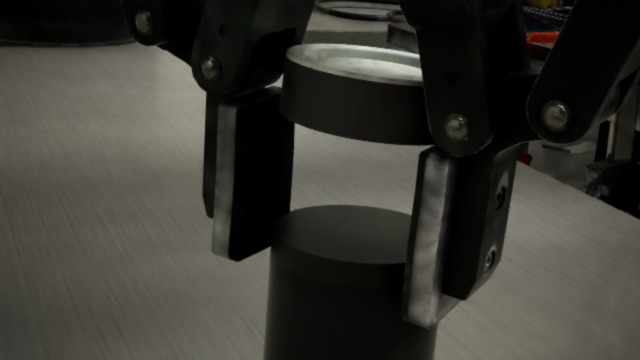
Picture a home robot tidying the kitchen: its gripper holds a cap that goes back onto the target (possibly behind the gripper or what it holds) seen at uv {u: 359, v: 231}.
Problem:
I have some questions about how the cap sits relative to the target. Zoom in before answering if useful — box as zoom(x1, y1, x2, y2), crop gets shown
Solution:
zoom(260, 30, 590, 360)
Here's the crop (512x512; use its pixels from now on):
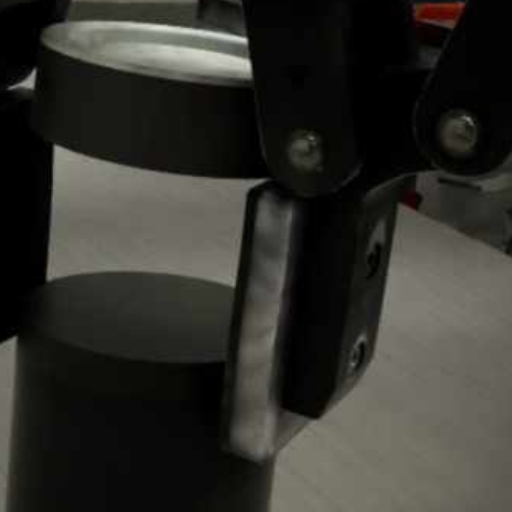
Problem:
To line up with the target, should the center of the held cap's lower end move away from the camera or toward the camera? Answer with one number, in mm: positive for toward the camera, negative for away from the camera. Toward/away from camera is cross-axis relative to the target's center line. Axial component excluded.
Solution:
-4.5
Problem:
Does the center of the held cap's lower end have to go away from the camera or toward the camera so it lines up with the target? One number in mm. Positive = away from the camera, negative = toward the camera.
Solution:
4.5
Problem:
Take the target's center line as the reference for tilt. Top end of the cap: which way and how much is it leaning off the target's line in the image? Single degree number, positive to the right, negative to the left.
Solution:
3°
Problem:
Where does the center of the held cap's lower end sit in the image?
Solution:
(173, 139)
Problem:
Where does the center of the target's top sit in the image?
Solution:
(154, 313)
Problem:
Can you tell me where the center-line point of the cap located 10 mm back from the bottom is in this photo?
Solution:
(183, 69)
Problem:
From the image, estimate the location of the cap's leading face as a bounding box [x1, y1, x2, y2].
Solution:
[30, 106, 316, 179]
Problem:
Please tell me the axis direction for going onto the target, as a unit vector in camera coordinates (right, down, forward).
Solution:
[-0.07, 0.96, 0.28]
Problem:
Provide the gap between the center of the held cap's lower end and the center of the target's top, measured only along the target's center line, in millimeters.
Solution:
27.2 mm
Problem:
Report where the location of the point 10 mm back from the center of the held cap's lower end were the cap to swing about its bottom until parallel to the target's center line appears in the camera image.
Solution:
(179, 69)
